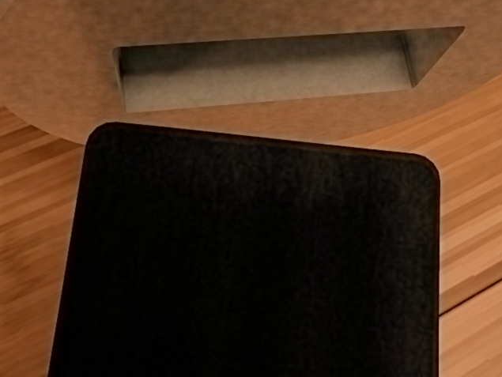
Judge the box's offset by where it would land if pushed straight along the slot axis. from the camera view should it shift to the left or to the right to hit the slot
to the right

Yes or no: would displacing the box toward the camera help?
Yes

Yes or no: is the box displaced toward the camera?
No

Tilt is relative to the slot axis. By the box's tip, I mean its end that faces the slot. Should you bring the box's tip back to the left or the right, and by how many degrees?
The left, 13°

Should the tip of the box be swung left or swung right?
It should be swung left.
